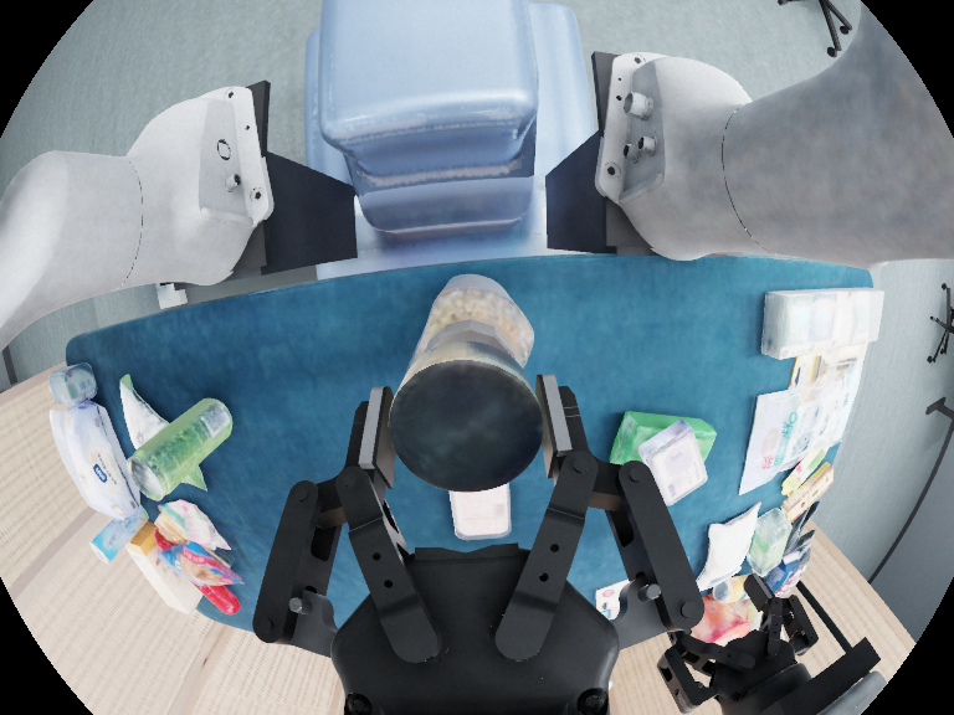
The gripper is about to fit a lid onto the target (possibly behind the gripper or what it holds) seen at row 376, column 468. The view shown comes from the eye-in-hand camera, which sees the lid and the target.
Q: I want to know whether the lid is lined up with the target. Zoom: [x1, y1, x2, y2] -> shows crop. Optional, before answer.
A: [350, 280, 590, 520]
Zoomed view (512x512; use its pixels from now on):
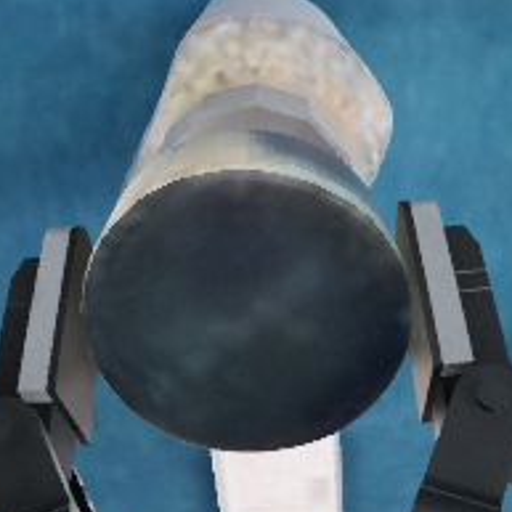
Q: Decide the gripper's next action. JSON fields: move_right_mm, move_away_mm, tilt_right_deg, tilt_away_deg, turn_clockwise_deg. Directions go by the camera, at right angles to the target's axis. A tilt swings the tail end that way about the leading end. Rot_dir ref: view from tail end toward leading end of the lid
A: {"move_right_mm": 0.4, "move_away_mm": 0.5, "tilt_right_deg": 0, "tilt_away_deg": 0, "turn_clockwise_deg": 0}
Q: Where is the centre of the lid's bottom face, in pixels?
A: [248, 268]
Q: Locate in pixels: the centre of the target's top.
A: [251, 205]
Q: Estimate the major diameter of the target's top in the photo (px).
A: 212 px
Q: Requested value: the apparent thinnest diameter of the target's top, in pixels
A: 197 px
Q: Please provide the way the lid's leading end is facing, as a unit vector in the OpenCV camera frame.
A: [-0.01, -0.31, 0.95]
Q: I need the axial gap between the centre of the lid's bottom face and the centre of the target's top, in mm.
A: 38.4 mm
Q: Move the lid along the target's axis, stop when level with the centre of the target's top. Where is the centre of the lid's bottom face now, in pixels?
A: [250, 203]
